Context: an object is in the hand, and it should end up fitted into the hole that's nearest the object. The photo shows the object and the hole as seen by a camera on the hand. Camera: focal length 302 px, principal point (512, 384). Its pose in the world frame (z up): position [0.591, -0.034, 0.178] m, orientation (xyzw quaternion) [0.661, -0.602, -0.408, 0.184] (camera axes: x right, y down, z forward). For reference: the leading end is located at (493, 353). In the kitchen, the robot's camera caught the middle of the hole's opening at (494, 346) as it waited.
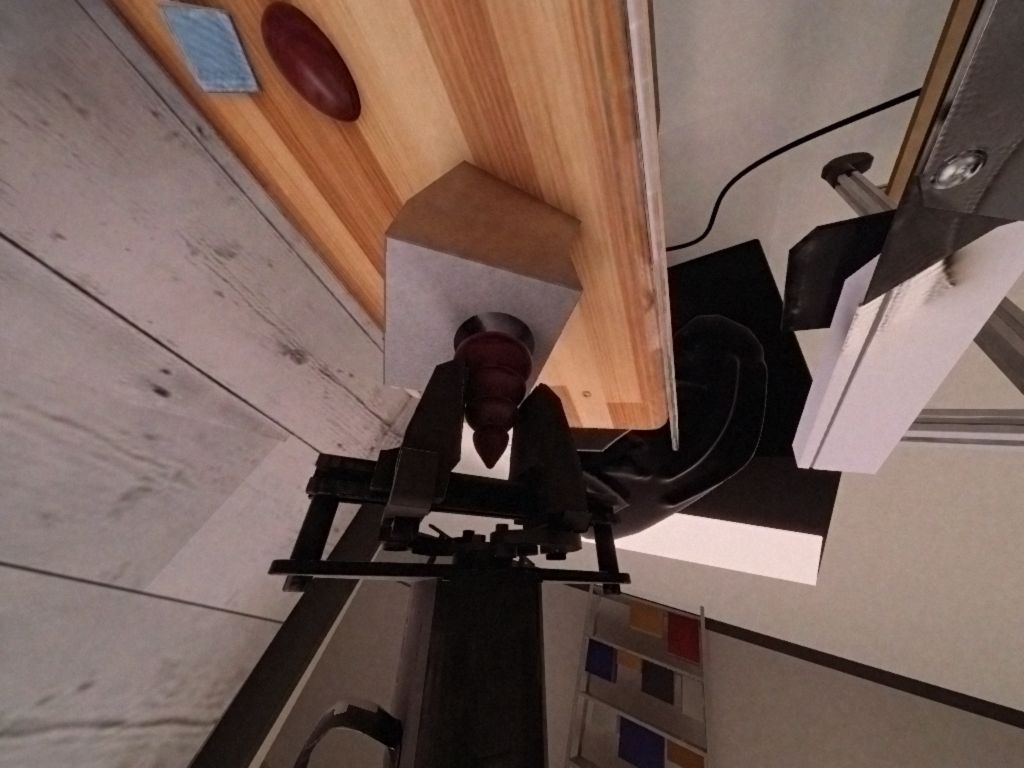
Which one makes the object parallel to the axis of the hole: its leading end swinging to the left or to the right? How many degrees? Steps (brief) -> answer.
Leading end at (493, 353)
50 mm back along its center line: (490, 461)
If it were straight, that would be at (491, 451)
The difference has a component of 1.3 px to the left
At about 2.93 px/mm, that's 1.3 / 2.93 = 0.4 mm
Its back end leans asin(0.4 / 50) = 0° that way
Answer: 0 degrees
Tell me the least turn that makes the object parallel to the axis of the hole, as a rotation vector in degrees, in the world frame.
[2, 9, 3]
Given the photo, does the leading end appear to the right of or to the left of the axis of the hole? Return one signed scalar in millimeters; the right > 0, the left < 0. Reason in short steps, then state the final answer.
Leading end at (493, 353), hole at (494, 346)
Gap along the axis ≈ 4.6 mm
Pushed straight in, it lands at (493, 346)
Its miss has a component of 0.9 px to the left
Scale that way ≈ 2.19 px/mm
Offset = 0.9 / 2.19 = 0.4 mm
Answer: -0.4
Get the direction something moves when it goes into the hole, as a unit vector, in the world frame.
[-0.06, 0.35, -0.93]
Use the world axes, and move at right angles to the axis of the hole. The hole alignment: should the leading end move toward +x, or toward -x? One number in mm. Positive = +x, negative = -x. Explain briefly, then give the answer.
Move to the right ≈ 0.4 mm, along [-0.12, -0.93, -0.34]
Move further from the camera ≈ 0.2 mm, along [-0.99, 0.09, 0.09]
x: 0.4 × -0.12 + 0.2 × -0.99 = -0.2 mm
Answer: -0.2
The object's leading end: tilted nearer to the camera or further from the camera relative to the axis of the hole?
Nearer
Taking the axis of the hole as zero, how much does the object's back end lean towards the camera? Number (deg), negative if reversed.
-9
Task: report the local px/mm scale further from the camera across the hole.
1.7
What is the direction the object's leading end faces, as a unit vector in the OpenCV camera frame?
[-0.01, -0.82, 0.57]
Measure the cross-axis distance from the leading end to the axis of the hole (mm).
0.5 mm
